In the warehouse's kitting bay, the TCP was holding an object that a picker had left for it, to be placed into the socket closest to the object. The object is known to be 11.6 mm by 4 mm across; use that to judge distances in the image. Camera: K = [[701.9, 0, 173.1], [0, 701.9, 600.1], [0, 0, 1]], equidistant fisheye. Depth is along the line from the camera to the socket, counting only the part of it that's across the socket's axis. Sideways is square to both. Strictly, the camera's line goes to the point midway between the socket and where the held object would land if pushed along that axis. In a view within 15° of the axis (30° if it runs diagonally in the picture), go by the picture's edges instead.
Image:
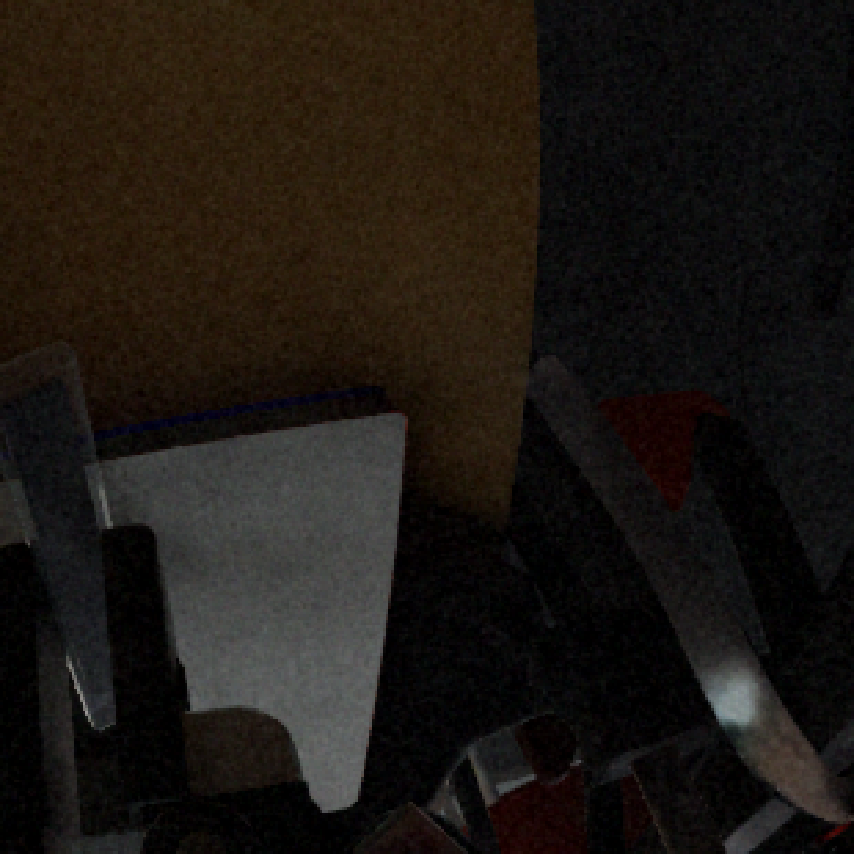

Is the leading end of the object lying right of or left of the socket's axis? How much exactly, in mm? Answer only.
right, 6 mm
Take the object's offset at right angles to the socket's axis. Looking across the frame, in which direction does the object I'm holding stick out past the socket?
To the right.
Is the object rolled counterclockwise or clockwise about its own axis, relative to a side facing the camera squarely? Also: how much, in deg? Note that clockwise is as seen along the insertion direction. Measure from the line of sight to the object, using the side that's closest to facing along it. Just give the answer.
counterclockwise, 16°
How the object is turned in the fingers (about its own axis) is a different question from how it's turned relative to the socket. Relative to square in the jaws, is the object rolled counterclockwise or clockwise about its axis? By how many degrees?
counterclockwise, 26°
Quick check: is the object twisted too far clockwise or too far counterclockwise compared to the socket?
counterclockwise
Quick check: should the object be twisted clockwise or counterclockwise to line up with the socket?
clockwise
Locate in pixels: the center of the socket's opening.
(95, 733)
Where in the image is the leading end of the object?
(120, 710)
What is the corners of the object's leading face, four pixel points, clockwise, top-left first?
(87, 718), (142, 687), (153, 702), (97, 734)
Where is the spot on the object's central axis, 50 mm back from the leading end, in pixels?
(57, 491)
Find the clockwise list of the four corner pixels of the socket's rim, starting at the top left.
(51, 718), (138, 703), (141, 748), (51, 762)
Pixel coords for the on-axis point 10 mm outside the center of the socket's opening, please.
(79, 705)
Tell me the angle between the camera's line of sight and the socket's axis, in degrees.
33°
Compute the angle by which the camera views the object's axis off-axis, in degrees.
35°
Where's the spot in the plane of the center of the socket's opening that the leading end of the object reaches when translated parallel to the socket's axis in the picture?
(128, 727)
